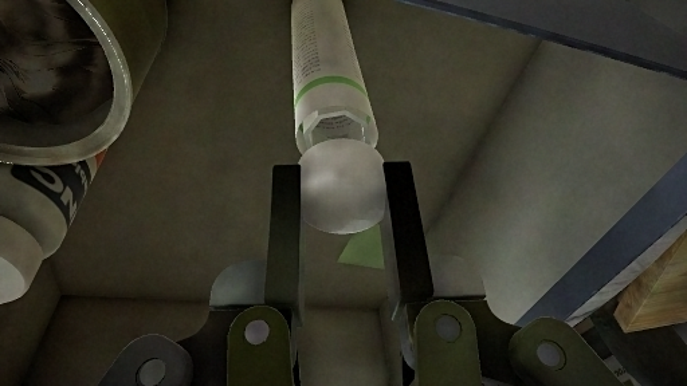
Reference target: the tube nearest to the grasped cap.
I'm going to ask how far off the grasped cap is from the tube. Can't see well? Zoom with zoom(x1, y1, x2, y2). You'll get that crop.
zoom(260, 80, 440, 260)
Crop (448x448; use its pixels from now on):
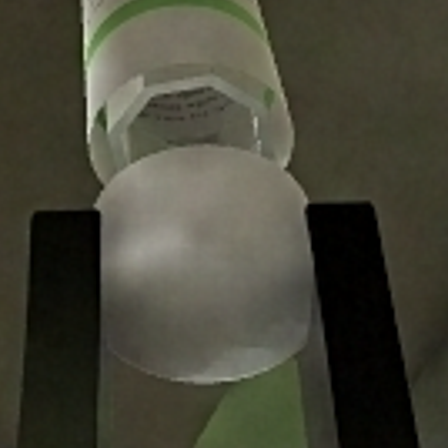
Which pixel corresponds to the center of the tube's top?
[192, 146]
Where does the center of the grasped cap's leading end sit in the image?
[201, 227]
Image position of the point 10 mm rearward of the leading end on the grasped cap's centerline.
[207, 291]
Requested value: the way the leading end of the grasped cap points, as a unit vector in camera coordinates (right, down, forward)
[-0.07, -0.71, 0.70]
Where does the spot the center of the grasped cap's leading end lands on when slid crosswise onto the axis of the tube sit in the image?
[199, 197]
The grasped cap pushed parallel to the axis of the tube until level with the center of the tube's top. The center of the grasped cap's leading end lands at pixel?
[194, 175]
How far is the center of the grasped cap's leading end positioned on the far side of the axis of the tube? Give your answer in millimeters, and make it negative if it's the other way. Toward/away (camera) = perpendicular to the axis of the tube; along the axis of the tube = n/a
+4
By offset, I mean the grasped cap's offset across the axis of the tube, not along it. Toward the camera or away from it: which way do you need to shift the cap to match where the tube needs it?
Toward
